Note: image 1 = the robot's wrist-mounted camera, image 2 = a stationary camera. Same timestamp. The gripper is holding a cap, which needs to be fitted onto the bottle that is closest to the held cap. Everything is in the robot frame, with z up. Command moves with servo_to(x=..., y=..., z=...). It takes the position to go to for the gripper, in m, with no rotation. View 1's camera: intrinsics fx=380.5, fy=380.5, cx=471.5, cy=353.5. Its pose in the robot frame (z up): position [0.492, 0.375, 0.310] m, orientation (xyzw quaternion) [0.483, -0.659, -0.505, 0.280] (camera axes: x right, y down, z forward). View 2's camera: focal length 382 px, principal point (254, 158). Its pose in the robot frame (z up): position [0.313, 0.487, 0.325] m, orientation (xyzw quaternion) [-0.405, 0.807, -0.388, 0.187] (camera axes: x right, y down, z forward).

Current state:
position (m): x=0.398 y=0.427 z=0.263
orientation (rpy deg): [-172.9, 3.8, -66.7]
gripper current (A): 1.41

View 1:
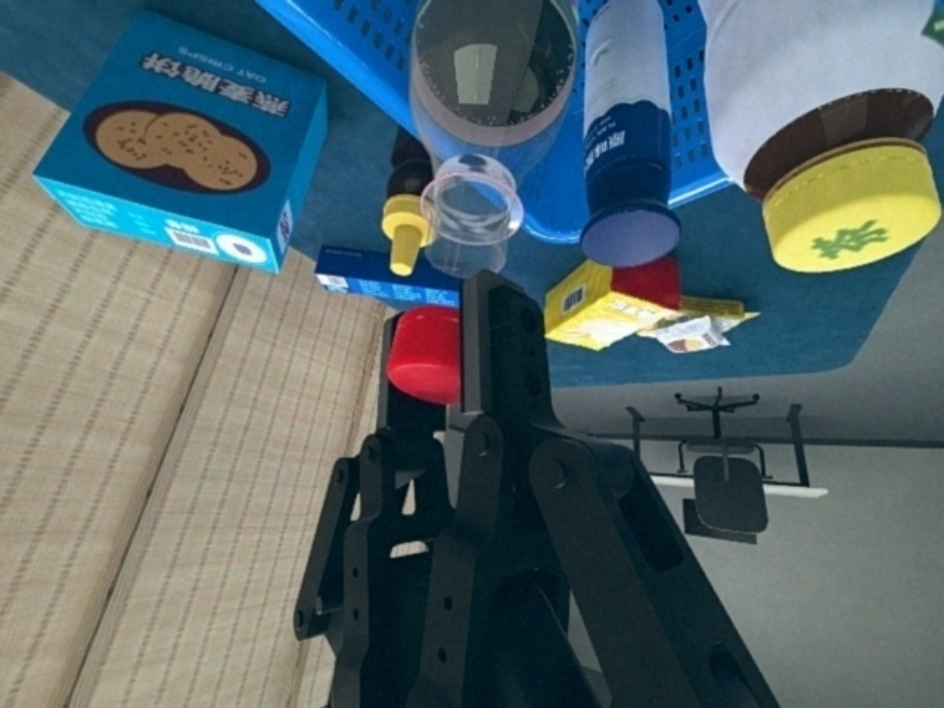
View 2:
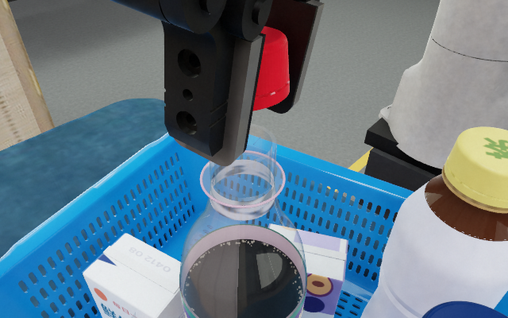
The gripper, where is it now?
x=0.398 y=0.427 z=0.263

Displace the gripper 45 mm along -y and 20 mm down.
servo_to(x=0.398, y=0.382, z=0.243)

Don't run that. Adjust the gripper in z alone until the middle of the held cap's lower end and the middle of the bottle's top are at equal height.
servo_to(x=0.398, y=0.427, z=0.239)
